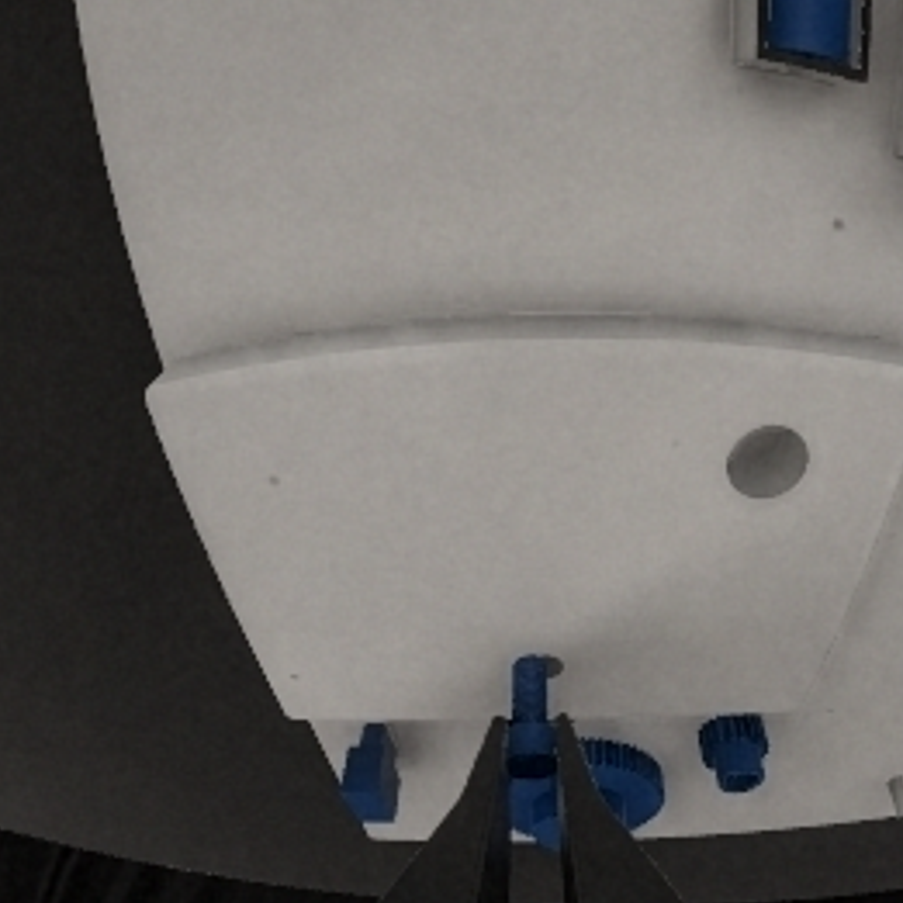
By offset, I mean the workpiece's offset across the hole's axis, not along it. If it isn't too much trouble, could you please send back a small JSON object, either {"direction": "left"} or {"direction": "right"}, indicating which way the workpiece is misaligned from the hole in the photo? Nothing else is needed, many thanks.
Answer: {"direction": "left"}
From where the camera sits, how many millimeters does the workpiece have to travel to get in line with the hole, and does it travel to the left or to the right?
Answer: 4 mm, to the right
